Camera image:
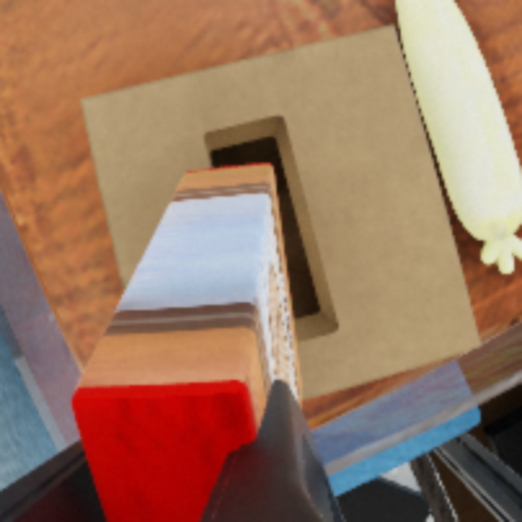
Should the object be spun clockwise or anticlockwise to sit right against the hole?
anticlockwise
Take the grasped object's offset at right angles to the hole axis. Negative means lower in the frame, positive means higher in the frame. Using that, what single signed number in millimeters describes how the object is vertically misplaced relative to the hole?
-9.7 mm
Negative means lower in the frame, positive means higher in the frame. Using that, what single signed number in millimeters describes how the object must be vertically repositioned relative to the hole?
+9.7 mm
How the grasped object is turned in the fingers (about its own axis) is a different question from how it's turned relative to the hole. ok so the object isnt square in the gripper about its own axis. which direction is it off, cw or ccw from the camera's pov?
cw
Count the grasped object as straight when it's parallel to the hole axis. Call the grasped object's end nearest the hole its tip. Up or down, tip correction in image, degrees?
Down 21°
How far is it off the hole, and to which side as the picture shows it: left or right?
5.6 mm to the left
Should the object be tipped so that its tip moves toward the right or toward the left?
Its tip should move toward the left.
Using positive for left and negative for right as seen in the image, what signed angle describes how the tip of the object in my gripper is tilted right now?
-4°
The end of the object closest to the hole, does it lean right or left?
It leans right.
